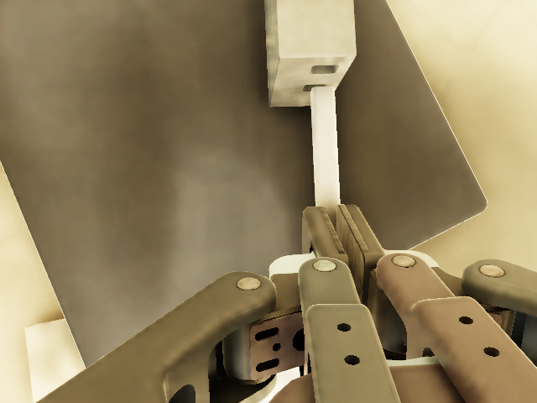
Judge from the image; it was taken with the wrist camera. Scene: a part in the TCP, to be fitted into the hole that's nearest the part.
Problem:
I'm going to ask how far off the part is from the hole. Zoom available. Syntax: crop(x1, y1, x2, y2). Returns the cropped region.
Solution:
crop(270, 60, 390, 180)
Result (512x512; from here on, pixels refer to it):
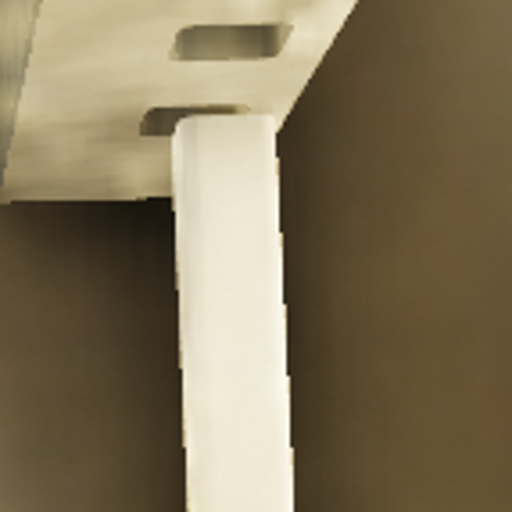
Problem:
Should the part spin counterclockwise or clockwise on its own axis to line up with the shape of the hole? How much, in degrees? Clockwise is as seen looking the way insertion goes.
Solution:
0°
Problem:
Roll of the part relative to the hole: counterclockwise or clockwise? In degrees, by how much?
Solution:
0°
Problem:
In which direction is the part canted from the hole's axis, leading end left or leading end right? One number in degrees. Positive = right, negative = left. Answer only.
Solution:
0
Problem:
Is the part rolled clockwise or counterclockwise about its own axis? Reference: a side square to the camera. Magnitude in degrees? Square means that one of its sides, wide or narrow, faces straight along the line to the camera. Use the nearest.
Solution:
9° clockwise
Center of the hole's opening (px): x=192, y=120
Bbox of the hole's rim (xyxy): [135, 103, 252, 136]
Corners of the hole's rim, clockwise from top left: x=147, y=106, x=252, y=103, x=236, y=133, x=135, y=136
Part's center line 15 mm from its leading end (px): x=231, y=327
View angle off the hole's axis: 74°
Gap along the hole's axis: 0.8 mm
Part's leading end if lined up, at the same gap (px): x=193, y=130
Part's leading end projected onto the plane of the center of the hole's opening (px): x=221, y=118
